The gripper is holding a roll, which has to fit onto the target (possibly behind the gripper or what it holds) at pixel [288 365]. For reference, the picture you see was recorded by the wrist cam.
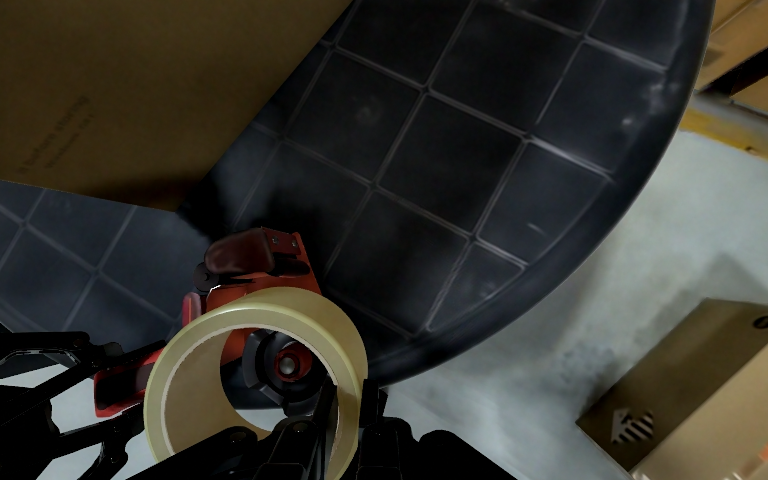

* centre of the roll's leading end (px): [284, 368]
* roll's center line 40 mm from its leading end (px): [259, 403]
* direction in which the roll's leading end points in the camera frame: [-0.01, -0.01, 1.00]
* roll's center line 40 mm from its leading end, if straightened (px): [249, 394]
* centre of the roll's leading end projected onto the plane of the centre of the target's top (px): [304, 354]

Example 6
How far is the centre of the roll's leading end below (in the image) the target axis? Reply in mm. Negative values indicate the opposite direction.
-7.6

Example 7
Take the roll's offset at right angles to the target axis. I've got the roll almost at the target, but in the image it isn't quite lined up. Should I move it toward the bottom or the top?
bottom

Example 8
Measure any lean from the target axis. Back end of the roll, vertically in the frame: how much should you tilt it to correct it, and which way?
6°, up

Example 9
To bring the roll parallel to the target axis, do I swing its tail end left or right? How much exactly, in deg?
left, 7°

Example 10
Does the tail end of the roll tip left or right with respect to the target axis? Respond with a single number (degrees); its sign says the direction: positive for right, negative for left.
+7

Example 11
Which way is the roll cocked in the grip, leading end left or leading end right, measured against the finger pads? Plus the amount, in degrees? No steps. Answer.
0°
